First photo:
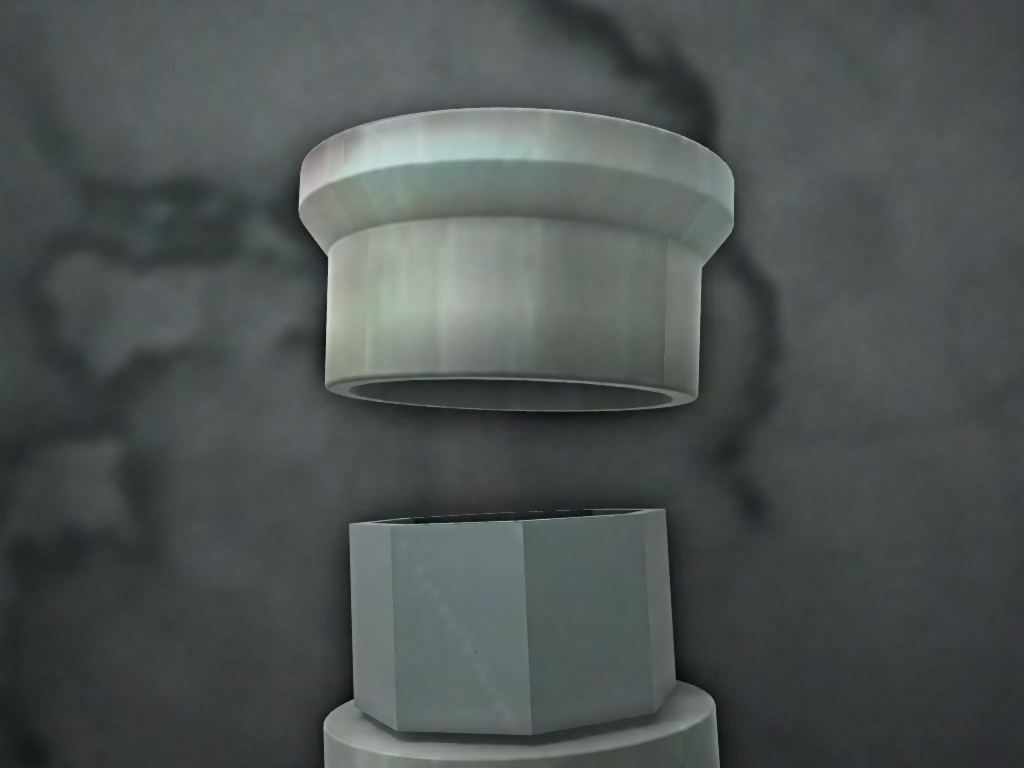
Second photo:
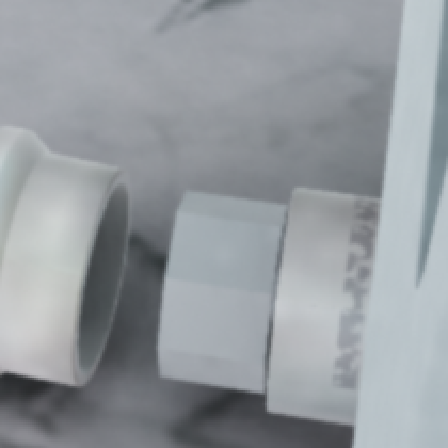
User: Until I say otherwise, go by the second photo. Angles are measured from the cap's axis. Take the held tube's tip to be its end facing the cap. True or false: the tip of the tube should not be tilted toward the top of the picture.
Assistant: False

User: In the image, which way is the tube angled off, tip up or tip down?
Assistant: Tip down

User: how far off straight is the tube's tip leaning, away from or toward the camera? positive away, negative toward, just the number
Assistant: -3°

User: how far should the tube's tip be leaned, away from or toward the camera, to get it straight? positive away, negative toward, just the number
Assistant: +3°

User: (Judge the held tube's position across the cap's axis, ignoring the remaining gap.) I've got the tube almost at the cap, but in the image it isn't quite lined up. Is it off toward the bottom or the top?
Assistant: top

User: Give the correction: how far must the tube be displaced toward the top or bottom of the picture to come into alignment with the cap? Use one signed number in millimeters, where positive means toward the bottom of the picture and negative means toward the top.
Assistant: +1.2 mm

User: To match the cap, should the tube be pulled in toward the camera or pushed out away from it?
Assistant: Pushed out
